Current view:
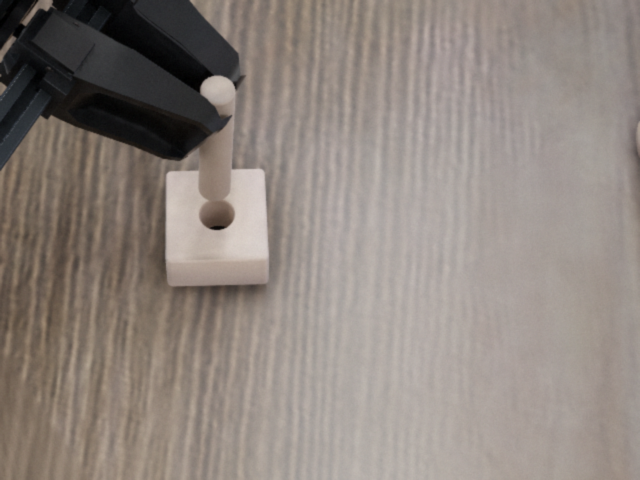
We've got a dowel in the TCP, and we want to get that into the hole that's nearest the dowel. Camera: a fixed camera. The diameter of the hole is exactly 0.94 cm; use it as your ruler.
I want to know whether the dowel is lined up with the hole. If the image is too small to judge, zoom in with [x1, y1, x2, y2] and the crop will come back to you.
[120, 120, 270, 270]
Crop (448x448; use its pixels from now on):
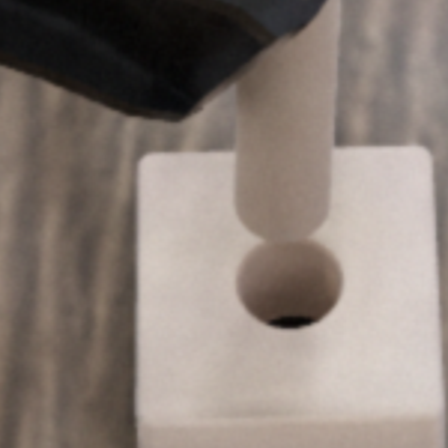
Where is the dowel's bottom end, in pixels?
(281, 201)
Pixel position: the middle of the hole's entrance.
(289, 280)
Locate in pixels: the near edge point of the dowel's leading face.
(283, 244)
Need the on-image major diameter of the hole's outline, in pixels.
106 px
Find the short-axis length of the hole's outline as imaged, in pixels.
90 px
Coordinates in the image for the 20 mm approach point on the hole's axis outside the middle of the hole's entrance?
(285, 168)
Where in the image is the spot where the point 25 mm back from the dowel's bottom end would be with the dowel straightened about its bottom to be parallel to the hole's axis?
(275, 54)
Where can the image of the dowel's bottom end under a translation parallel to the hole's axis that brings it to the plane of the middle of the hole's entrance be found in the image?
(285, 282)
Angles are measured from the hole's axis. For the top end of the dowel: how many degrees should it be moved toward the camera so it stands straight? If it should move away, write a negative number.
-2°
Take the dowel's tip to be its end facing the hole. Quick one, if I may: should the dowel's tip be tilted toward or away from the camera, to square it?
Toward
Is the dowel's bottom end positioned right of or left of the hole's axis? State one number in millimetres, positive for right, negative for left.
0
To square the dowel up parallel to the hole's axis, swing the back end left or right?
Left
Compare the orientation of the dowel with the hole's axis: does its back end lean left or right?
Right
